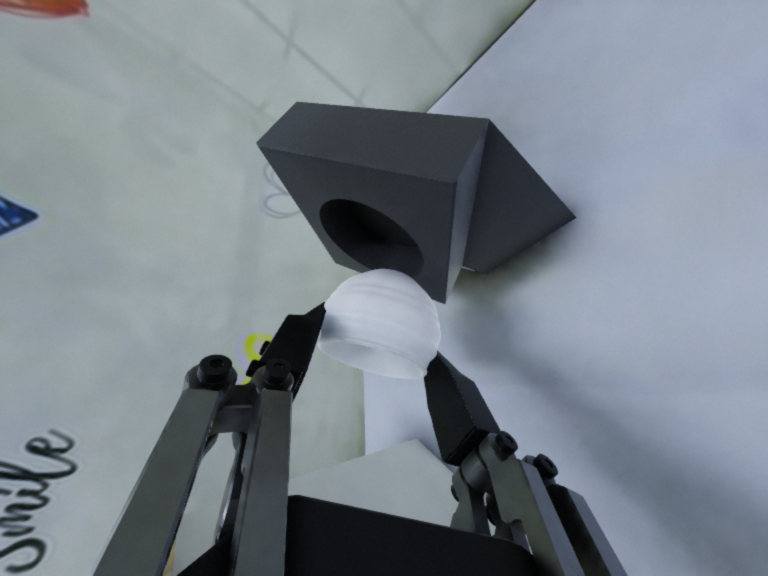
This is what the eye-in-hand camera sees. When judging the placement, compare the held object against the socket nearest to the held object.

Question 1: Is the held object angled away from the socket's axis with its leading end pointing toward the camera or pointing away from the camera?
away
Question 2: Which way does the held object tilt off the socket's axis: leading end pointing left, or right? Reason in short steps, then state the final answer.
Leading end at (391, 284)
30 mm back along its center line: (378, 333)
If it were straight, that would be at (366, 331)
The difference has a component of 10.3 px right
At about 1.91 px/mm, that's 10.3 / 1.91 = 5.4 mm
Its rear end leans asin(5.4 / 30) = 10° that way, so its leading end points left
Answer: left
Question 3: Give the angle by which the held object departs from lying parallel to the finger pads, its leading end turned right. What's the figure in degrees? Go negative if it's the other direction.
0
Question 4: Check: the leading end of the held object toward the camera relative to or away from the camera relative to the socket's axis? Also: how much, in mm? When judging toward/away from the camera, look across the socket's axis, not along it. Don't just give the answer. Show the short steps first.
Leading end at (391, 284), socket at (370, 244)
Gap along the axis ≈ 14.4 mm
Pushed straight in, it lands at (402, 264)
Its miss has a component of 0.6 px away from the camera
Scale that way ≈ 0.76 px/mm
Offset = 0.6 / 0.76 = 0.8 mm
Answer: 0.8 mm away
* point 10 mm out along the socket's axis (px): (362, 258)
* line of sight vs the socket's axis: 64°
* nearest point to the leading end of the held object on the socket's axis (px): (358, 264)
